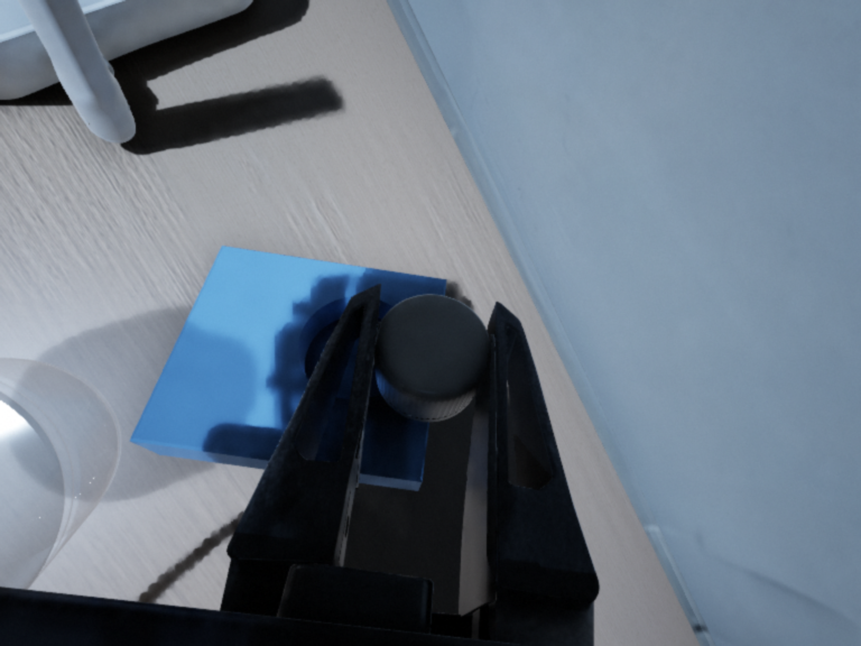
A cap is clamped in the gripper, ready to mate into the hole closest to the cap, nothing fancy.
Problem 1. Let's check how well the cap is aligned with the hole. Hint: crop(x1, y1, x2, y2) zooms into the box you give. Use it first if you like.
crop(170, 190, 610, 630)
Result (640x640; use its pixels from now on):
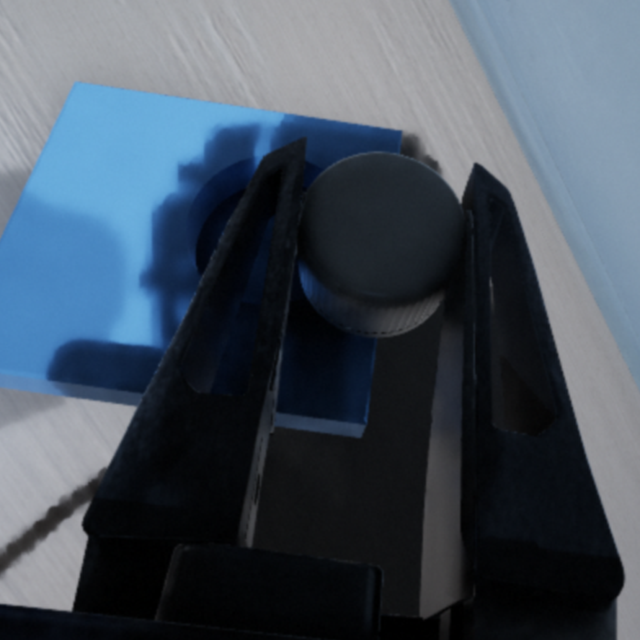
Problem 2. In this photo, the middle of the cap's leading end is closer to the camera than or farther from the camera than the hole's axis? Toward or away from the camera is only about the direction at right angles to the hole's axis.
Closer
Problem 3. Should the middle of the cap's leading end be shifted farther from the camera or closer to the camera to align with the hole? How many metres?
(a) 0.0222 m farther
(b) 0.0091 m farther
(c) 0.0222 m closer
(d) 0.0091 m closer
b
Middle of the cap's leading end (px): (374, 263)
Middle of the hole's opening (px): (271, 225)
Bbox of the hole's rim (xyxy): [185, 155, 354, 304]
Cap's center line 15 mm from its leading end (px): (381, 231)
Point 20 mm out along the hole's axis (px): (264, 174)
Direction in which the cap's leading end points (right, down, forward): [-0.08, 0.48, 0.88]
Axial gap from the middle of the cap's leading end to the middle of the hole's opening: 0.0022 m
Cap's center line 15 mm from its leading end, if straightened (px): (382, 230)
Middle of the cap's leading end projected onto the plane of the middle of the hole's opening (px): (374, 267)
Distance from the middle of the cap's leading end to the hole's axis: 0.0228 m
